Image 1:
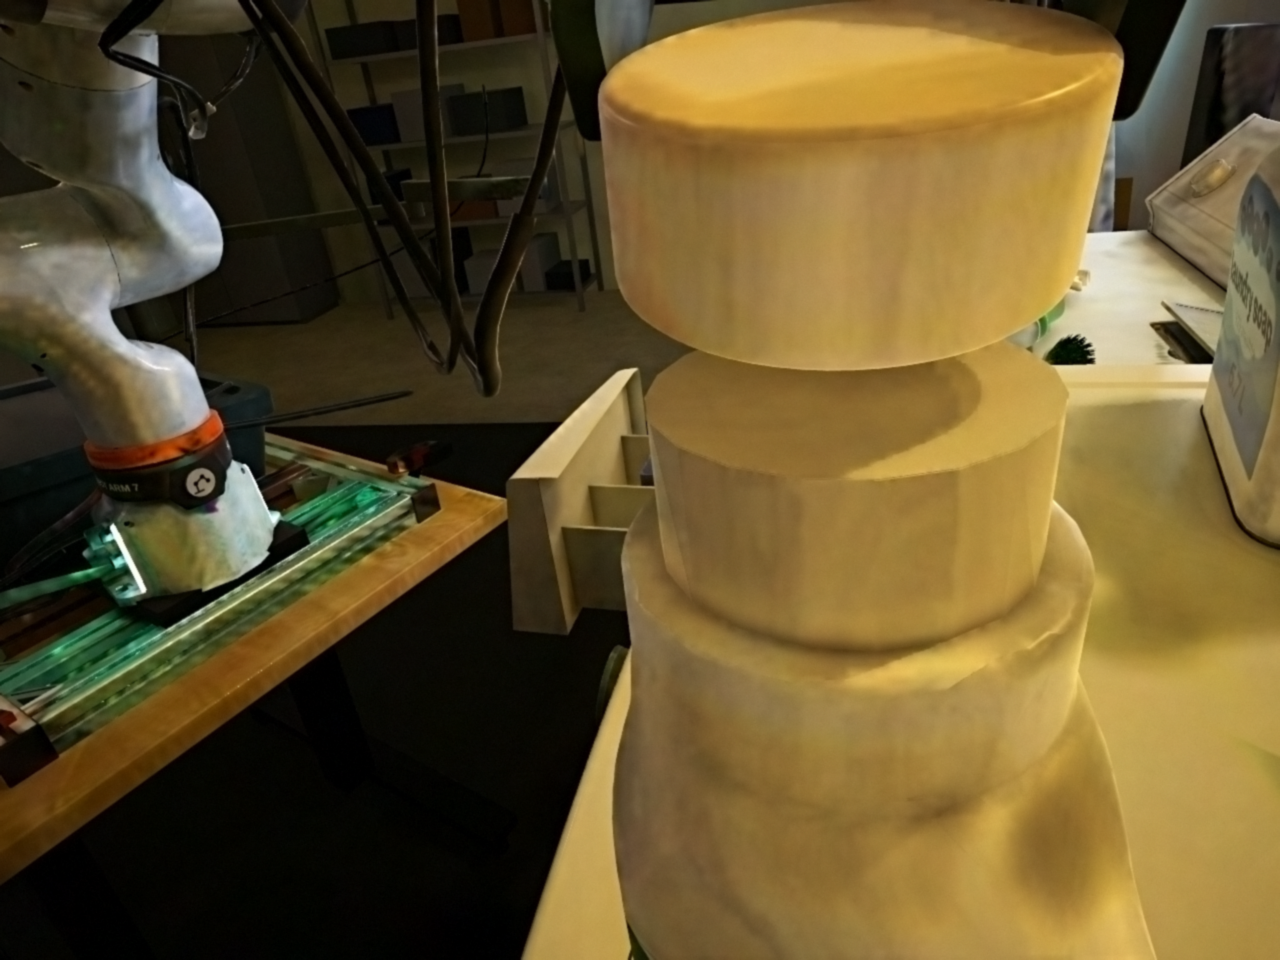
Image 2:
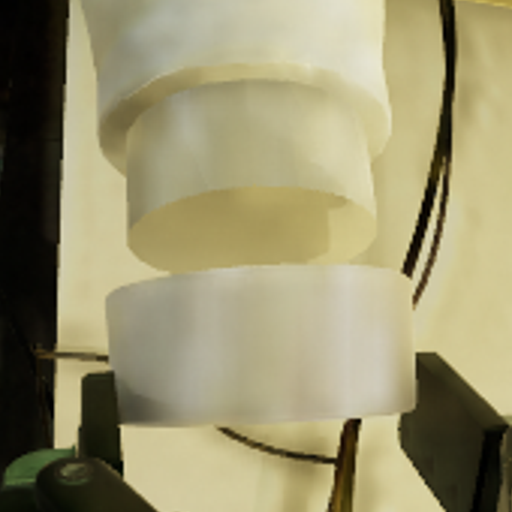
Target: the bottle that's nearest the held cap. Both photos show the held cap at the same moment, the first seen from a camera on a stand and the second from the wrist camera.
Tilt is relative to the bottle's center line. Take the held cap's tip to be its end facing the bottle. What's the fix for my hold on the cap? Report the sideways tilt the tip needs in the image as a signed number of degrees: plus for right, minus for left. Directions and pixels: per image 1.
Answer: 2°
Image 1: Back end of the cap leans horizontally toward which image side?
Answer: Right
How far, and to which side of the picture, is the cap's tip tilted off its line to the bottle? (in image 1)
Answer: 2° to the left
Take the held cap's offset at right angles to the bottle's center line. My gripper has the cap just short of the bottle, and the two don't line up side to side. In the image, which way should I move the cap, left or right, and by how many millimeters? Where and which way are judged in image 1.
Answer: Right, 1.7 mm
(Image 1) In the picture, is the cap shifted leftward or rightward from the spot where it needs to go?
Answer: It's shifted leftward.
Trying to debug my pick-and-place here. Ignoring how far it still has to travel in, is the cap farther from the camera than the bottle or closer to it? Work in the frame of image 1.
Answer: Farther
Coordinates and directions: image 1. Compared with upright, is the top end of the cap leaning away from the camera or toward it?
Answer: toward
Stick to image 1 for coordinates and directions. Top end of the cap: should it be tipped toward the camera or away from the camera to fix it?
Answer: away
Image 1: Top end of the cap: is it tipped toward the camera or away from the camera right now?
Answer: toward
